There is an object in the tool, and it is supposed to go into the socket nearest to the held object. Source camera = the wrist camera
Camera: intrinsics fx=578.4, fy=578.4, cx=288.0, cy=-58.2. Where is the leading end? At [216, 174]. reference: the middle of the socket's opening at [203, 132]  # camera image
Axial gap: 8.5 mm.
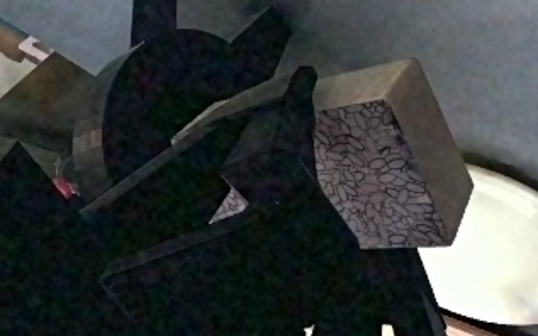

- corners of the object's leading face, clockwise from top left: [167, 139], [212, 102], [260, 205], [221, 252]
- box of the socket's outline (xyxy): [145, 67, 254, 202]
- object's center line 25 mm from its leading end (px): [278, 166]
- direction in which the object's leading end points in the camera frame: [-0.77, 0.31, 0.56]
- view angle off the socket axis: 38°
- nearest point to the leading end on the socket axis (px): [219, 127]

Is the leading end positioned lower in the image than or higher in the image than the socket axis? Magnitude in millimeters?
13.1 mm lower

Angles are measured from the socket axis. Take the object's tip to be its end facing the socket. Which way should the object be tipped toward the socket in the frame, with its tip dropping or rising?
dropping

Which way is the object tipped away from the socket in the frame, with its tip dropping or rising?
rising

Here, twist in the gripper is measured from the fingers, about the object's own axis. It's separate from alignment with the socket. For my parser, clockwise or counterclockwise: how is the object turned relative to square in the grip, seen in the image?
clockwise

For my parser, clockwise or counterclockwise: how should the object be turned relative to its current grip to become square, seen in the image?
counterclockwise

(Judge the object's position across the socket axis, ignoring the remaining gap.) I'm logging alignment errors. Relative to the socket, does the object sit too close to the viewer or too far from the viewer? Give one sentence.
It sits too close to the viewer.

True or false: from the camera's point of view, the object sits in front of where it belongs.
True

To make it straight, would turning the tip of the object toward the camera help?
No

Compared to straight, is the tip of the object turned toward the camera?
Yes

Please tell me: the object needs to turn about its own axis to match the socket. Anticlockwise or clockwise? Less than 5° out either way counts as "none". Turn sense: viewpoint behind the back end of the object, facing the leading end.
anticlockwise

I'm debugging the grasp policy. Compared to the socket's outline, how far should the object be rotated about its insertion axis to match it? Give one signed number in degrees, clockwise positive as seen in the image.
-14°
